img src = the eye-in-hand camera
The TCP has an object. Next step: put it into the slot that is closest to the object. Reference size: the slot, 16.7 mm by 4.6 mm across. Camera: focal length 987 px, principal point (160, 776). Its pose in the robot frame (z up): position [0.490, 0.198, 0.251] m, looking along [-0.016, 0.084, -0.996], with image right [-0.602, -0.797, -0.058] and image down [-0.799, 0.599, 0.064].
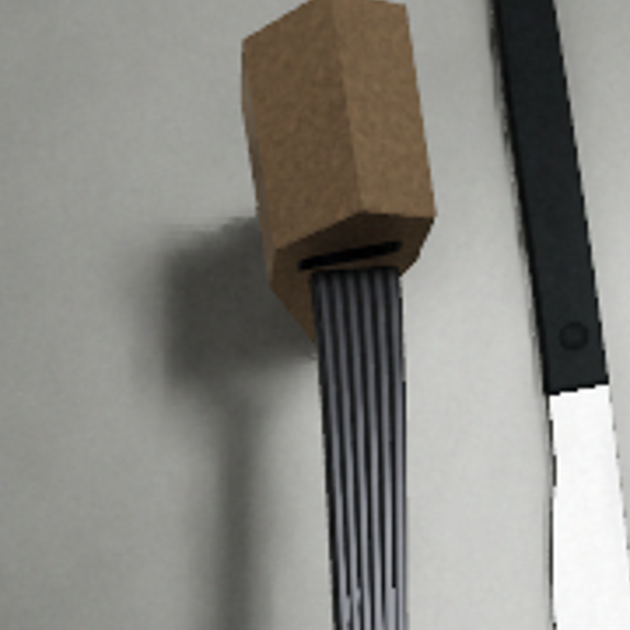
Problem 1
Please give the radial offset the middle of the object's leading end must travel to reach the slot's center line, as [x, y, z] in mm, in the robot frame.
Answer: [0.2, 0.4, -0.4]

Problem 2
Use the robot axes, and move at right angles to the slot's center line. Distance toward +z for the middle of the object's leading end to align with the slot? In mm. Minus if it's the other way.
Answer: -0.4

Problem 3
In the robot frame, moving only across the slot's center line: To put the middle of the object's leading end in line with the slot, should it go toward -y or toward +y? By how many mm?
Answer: 0.4 mm +y

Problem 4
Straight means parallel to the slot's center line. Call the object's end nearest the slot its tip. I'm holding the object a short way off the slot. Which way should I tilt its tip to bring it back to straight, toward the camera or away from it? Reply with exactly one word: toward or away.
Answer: toward

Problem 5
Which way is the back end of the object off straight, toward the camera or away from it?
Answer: Toward the camera, by 8°.

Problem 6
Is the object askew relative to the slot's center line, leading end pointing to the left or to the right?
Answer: Right

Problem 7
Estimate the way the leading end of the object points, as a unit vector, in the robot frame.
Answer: [0.81, -0.57, -0.12]
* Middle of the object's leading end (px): (354, 268)
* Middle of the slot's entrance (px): (349, 255)
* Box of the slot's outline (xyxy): [300, 241, 399, 269]
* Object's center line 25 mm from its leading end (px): (360, 409)
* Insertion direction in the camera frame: [-0.16, -0.99, -0.05]
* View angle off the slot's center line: 68°
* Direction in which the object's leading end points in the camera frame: [-0.03, -1.00, 0.06]
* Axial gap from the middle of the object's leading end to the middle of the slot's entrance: 2.4 mm
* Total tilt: 10°
